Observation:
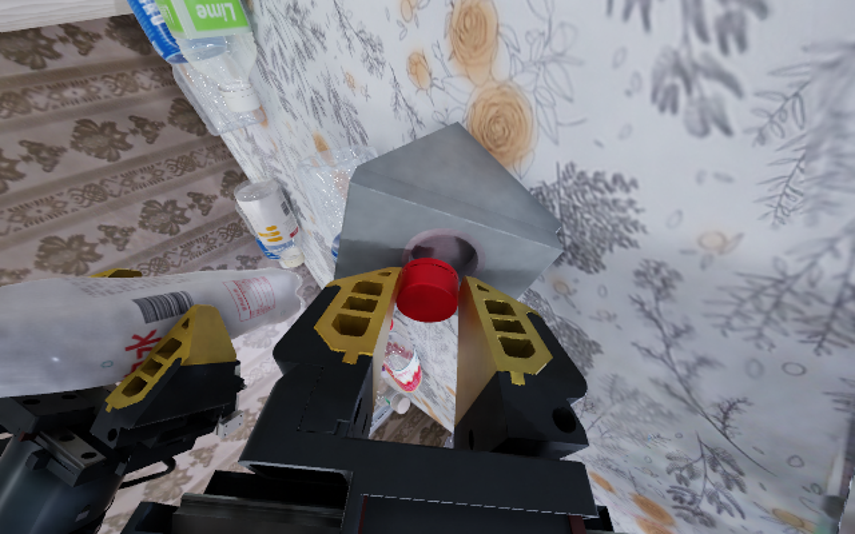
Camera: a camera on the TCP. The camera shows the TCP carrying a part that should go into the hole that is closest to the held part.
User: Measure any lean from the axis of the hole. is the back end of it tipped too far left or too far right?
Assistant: left
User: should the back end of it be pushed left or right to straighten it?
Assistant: right
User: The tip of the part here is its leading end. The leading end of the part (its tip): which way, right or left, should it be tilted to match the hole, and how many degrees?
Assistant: Left, 3°
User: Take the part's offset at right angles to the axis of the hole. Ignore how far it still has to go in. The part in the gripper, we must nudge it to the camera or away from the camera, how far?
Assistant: To the camera, 6.5 mm.
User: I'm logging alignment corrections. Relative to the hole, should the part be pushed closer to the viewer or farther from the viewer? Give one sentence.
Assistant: It should be pushed closer to the viewer.
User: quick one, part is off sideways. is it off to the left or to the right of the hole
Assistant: to the left
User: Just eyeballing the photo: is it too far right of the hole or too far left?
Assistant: It's too far left.
